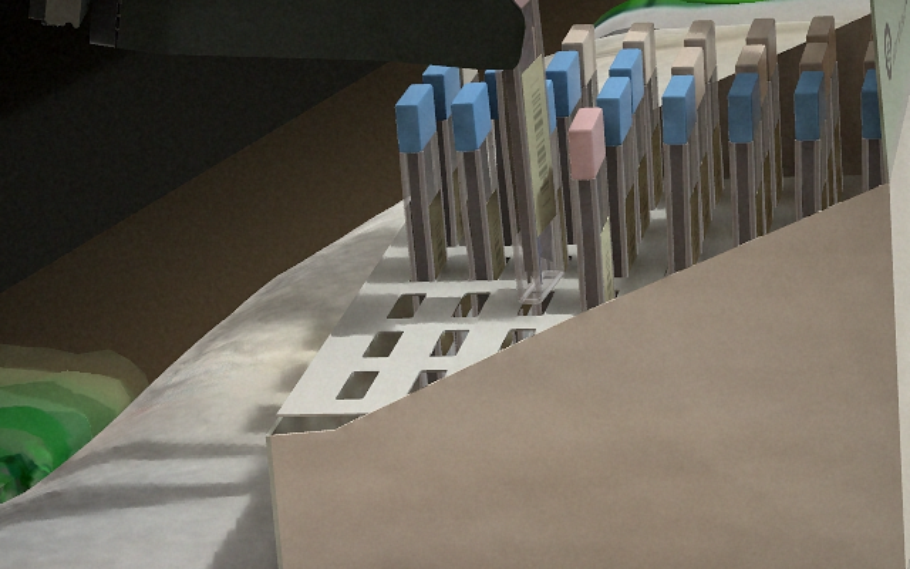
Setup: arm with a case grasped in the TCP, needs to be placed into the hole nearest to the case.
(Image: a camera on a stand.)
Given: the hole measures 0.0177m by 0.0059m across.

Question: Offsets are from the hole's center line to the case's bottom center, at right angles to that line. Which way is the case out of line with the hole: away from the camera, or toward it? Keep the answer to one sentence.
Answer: It is out of line toward the camera.

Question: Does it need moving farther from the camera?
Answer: Yes.

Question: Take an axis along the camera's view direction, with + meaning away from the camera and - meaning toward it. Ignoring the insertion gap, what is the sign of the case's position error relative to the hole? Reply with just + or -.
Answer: -

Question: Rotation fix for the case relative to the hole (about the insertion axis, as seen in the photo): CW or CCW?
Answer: CCW

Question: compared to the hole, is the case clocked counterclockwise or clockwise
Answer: clockwise

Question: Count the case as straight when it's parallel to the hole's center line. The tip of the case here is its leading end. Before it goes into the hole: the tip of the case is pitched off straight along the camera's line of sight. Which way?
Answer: Away from the lens

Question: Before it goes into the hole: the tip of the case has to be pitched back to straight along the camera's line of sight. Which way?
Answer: Toward the lens

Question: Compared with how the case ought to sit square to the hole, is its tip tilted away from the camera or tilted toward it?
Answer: Away from the camera

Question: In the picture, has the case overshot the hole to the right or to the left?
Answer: It has overshot to the right.

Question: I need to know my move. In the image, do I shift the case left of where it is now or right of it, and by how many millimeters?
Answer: Left of it, 1.6 mm
